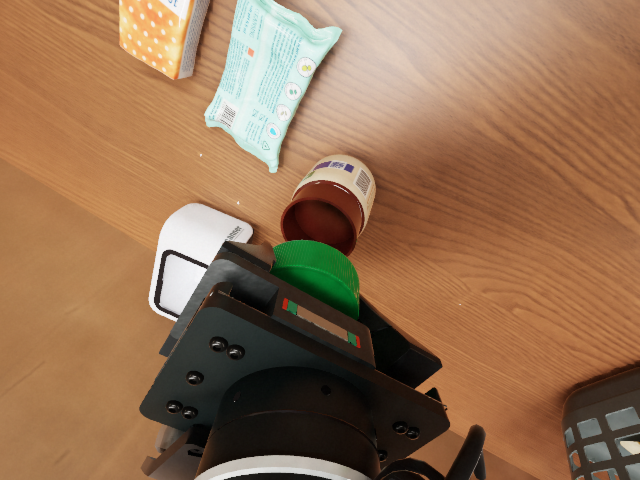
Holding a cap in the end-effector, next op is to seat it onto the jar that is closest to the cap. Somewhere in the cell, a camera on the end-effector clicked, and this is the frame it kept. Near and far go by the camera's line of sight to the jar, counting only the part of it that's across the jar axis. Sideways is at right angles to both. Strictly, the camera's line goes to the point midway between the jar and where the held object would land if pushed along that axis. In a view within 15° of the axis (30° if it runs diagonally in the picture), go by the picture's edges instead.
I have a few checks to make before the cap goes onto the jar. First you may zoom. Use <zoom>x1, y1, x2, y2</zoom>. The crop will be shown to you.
<zoom>210, 140, 400, 330</zoom>
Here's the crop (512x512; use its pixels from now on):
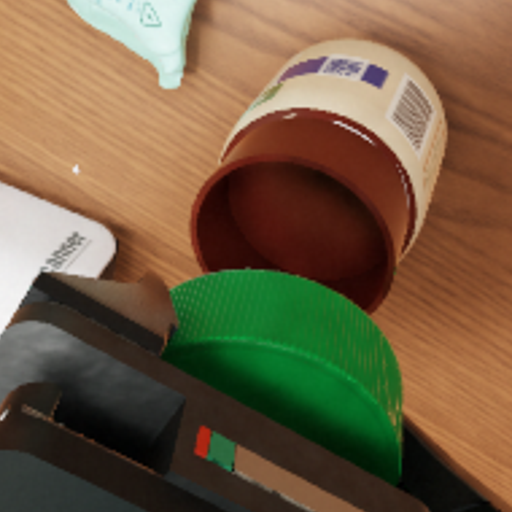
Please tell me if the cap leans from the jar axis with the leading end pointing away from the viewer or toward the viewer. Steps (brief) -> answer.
If it were straight, the cap would be seen about 48° from end-on
It's seen about 42° from end-on
Its rear end leans 48 - 42 = 6° toward the viewer, so its leading end points away from the viewer
Answer: away
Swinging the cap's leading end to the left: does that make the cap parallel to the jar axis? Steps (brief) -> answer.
Leading end at (261, 386)
10 mm back along its center line: (255, 415)
If it were straight, that would be at (247, 415)
The difference has a component of 6.6 px to the right
At about 4.34 px/mm, that's 6.6 / 4.34 = 1.5 mm
Its rear end leans asin(1.5 / 10) = 9° that way, so its leading end points to the left
Answer: no
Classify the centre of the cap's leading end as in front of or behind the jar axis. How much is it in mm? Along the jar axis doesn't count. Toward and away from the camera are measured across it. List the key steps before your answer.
Leading end at (261, 386), jar at (289, 250)
Gap along the axis ≈ 40.1 mm
Pushed straight on, it lands at (306, 288)
Its miss has a component of 26.2 px away from the viewer
Scale that way ≈ 2.79 px/mm
Offset = 26.2 / 2.79 = 9.4 mm
Answer: 9.4 mm behind
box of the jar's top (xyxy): [189, 155, 395, 333]
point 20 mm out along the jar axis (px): (266, 294)
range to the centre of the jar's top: 21.3 cm
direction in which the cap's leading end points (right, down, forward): [0.10, -0.54, 0.84]
